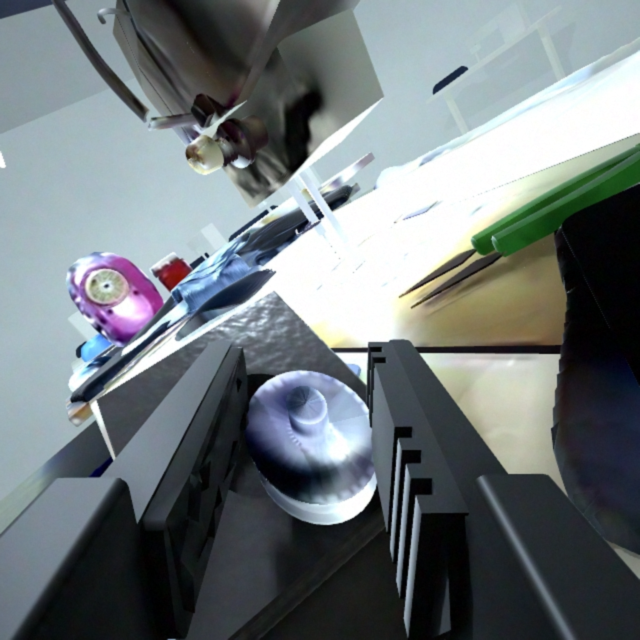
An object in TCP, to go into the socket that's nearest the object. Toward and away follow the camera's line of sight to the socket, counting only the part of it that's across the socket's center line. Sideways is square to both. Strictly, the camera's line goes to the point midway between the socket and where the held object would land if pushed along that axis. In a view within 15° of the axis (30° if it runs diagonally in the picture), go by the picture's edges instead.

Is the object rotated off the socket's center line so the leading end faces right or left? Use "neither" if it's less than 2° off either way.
left
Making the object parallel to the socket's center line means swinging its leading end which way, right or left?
right
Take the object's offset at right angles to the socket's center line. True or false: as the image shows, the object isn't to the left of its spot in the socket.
True
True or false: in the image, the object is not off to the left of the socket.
True
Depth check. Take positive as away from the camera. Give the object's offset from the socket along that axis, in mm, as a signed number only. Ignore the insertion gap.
-15.0
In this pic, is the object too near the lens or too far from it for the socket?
Too near
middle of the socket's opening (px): [256, 428]
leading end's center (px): [314, 454]
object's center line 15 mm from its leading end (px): [312, 414]
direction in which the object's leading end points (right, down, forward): [0.02, 0.67, 0.74]
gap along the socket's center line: 6.3 mm
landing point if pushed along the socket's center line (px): [320, 467]
